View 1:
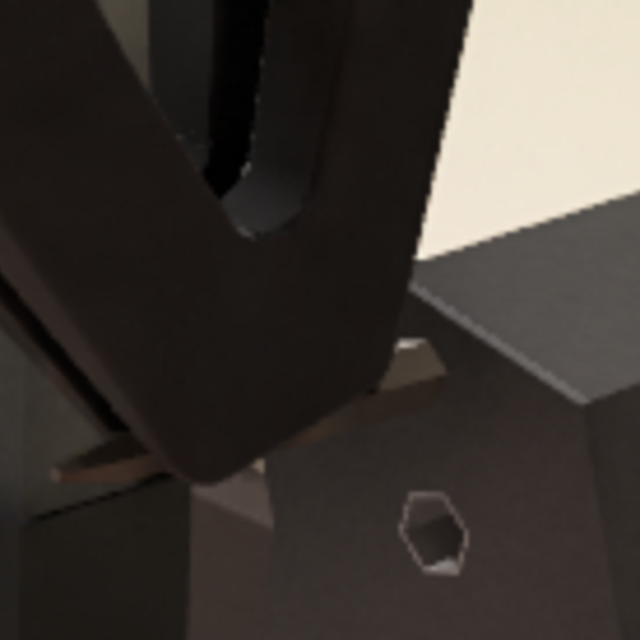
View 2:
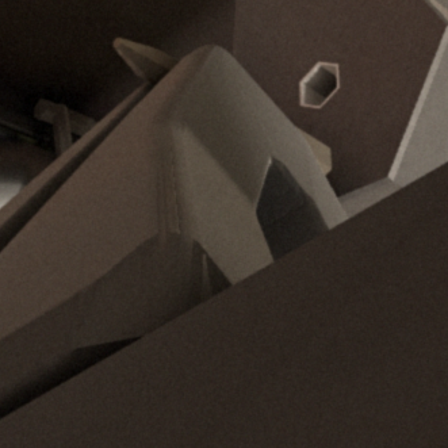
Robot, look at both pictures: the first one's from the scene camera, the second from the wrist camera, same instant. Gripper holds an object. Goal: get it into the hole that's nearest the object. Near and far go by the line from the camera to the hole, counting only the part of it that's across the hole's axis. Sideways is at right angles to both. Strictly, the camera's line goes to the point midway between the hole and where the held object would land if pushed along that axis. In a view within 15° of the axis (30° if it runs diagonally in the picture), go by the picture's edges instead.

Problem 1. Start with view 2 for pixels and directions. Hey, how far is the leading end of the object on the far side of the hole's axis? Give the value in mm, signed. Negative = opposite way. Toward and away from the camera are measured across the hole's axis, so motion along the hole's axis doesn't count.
-9.3
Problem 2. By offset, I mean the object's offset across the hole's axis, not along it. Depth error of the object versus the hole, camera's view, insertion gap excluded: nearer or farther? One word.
nearer
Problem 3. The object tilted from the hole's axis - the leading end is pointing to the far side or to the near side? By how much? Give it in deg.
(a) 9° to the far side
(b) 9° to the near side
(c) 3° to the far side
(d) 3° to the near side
c
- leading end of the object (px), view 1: (420, 373)
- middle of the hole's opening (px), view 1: (433, 533)
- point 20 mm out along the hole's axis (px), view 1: (193, 626)
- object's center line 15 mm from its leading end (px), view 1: (232, 425)
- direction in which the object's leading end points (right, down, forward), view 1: [0.60, -0.20, 0.77]
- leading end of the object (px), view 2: (314, 165)
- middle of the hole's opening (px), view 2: (319, 84)
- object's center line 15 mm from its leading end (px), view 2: (214, 103)
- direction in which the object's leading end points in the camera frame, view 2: [0.60, 0.42, 0.68]
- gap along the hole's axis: 3.0 mm
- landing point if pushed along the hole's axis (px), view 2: (334, 177)
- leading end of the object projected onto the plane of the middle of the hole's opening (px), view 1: (455, 361)
